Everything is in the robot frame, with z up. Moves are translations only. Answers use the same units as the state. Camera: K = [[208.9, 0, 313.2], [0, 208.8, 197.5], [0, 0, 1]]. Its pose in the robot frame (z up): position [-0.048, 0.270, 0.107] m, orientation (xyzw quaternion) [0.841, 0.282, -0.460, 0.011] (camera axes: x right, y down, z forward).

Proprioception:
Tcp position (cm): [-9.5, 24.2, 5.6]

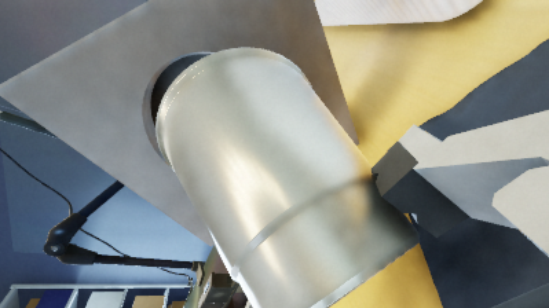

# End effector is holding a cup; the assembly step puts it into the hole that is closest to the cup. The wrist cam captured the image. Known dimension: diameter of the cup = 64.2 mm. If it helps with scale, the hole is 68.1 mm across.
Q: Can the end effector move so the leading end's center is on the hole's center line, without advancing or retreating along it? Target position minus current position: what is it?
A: [0.0, -0.8, 0.5]
